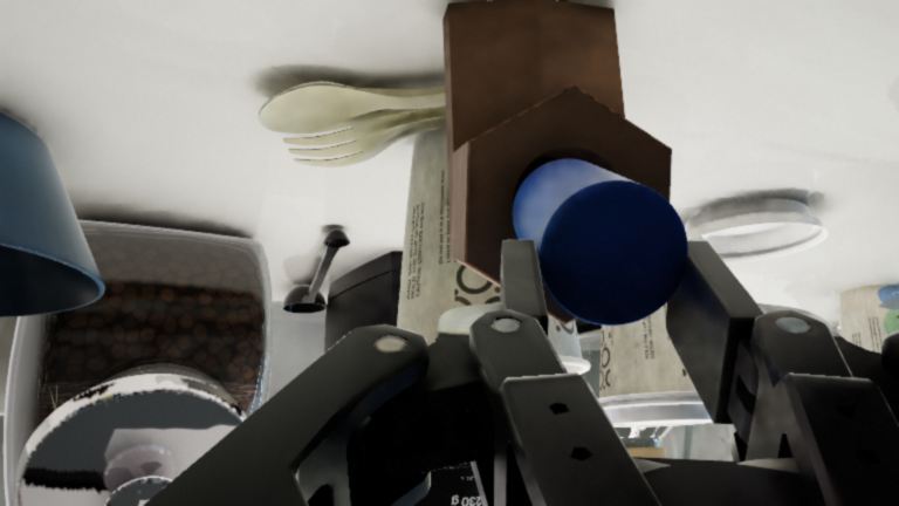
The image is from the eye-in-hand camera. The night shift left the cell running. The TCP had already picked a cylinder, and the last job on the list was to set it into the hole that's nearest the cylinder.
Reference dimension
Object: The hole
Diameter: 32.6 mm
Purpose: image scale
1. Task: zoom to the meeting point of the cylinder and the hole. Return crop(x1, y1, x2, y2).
crop(410, 50, 680, 320)
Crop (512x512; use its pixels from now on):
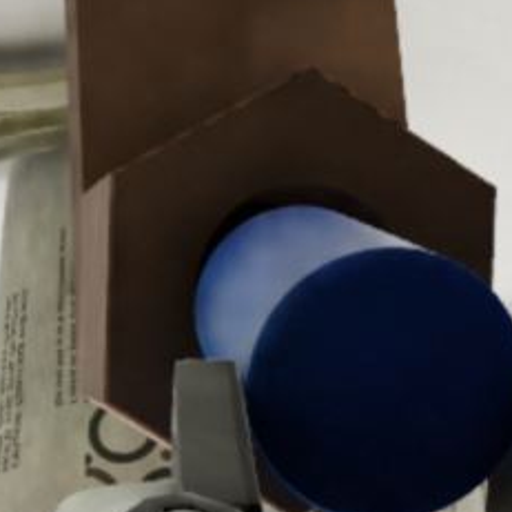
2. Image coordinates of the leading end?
(297, 309)
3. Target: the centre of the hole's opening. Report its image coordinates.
(303, 294)
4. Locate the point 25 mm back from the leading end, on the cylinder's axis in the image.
(327, 336)
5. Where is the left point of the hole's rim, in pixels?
(194, 294)
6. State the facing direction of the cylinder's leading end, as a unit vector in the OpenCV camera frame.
[-0.01, -0.19, 0.98]
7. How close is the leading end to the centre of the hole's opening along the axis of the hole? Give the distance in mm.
Can't tell exactly when looking along the axis: roughly 0 to 18 mm. A side view would settle it.
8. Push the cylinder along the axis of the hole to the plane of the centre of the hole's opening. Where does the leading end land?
(287, 309)
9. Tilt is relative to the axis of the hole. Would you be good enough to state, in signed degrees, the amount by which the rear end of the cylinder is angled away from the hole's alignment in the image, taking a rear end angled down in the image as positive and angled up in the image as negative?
+9°
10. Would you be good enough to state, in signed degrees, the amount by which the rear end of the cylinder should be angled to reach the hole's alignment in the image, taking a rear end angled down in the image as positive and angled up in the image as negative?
-9°
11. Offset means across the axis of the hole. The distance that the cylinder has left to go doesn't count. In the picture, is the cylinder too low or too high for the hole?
It's too low in the picture.
